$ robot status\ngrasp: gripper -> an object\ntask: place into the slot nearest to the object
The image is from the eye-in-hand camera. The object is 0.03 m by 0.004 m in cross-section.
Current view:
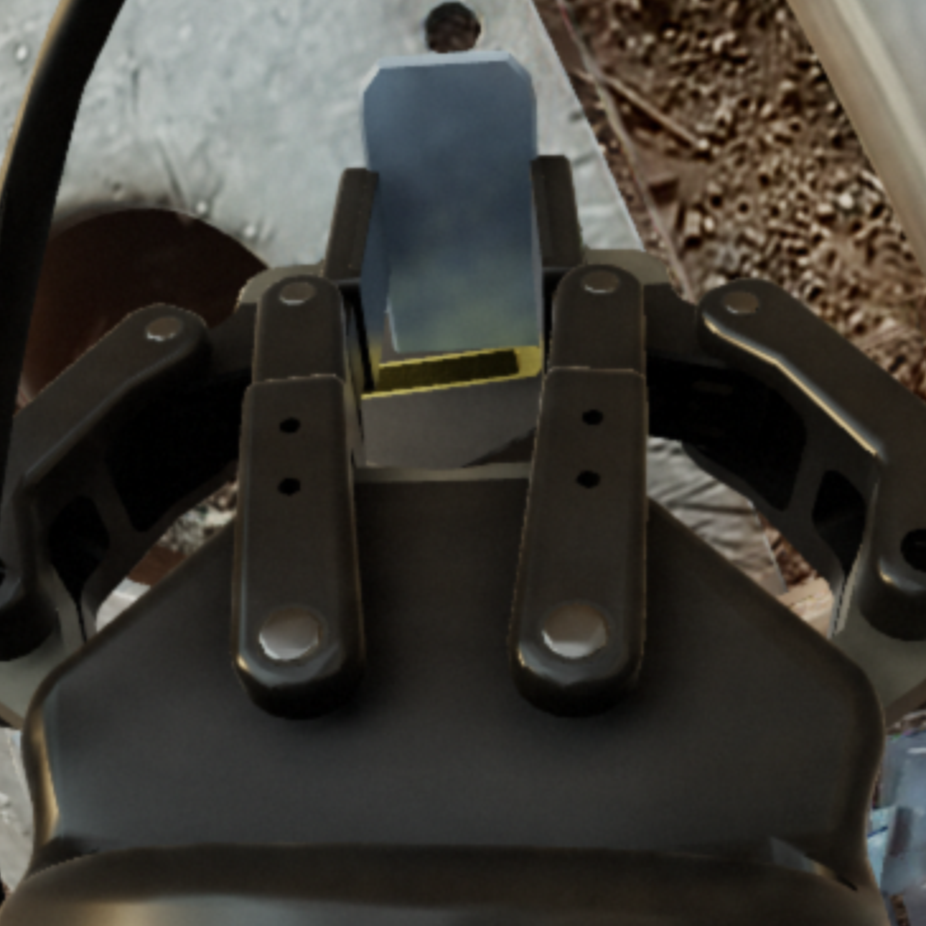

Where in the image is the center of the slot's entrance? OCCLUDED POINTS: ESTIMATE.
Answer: (437, 372)

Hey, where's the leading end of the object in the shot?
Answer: (468, 342)

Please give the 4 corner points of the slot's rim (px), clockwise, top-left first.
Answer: (358, 369), (519, 348), (521, 374), (355, 395)

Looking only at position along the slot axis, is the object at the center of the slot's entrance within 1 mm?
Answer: no

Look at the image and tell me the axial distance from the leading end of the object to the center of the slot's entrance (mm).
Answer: 5.7 mm

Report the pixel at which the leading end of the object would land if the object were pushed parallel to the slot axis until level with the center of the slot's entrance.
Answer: (472, 364)

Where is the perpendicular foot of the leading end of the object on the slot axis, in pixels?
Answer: (432, 351)

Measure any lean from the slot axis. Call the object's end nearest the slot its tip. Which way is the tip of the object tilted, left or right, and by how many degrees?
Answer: Left, 5.4 degrees

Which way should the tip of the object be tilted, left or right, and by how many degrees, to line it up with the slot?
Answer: Right, 5.4 degrees

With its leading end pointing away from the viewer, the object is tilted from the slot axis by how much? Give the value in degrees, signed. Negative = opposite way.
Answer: 6.1

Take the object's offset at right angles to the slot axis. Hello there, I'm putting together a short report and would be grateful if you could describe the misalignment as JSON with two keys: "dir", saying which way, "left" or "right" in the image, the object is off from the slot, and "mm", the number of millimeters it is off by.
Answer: {"dir": "right", "mm": 7.4}
